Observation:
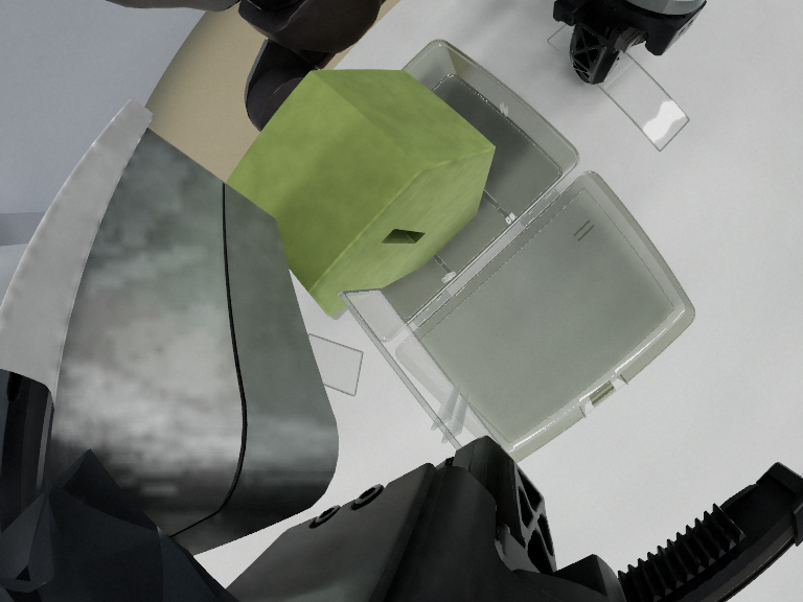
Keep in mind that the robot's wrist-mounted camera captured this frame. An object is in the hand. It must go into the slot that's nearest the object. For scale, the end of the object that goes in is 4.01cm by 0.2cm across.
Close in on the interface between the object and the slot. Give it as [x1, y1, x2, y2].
[170, 190, 580, 600]
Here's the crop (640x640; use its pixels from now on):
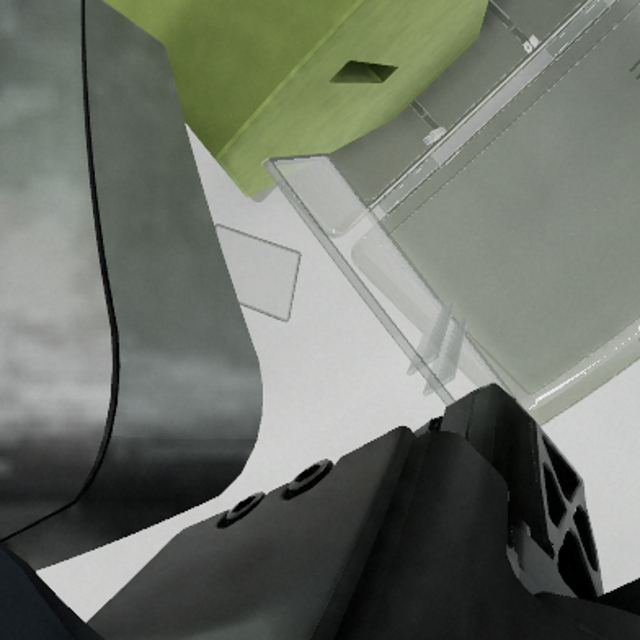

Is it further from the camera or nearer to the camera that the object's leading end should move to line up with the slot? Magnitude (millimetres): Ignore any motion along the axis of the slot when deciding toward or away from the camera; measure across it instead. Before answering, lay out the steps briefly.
Leading end at x=299, y=157, slot at x=368, y=73
Gap along the axis ≈ 7.2 mm
Pushed straight in, it lands at x=279, y=134
Its miss has a component of 14.1 px nearer to the camera
Scale that way ≈ 0.94 px/mm
Offset = 14.1 / 0.94 = 15.0 mm
Answer: Further, 15.0 mm

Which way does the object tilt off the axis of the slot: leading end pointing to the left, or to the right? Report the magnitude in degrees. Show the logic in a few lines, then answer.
Leading end at x=299, y=157
50 mm back along its center line: x=429, y=328
If it were straight, that would be at x=442, y=318
The difference has a component of 16.0 px to the left
At about 4.3 px/mm, that's 16.0 / 4.3 = 3.7 mm
Its rear end leans asin(3.7 / 50) = 4° that way, so its leading end points to the right
Answer: Right, 4°

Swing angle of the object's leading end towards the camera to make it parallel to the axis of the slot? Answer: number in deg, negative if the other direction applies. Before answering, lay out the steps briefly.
Leading end at x=299, y=157
50 mm back along its center line: x=429, y=328
If it were straight, that would be at x=442, y=318
The difference has a component of 0.5 px nearer to the camera
At about 0.96 px/mm, that's 0.5 / 0.96 = 0.5 mm
Its rear end leans asin(0.5 / 50) = 1° that way, so its leading end points further from the camera
Answer: 1

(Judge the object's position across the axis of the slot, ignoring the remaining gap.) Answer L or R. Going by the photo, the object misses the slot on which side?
L

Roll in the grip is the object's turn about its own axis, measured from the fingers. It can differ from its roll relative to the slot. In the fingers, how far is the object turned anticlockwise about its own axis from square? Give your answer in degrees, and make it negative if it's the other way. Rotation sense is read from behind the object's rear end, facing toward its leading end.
1

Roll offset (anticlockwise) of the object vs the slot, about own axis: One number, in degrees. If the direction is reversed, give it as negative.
-6

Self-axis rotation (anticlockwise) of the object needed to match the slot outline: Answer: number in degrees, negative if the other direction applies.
6
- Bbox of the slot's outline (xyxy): [327, 60, 399, 83]
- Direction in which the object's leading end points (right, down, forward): [-0.60, -0.79, 0.11]
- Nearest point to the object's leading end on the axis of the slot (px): x=387, y=93
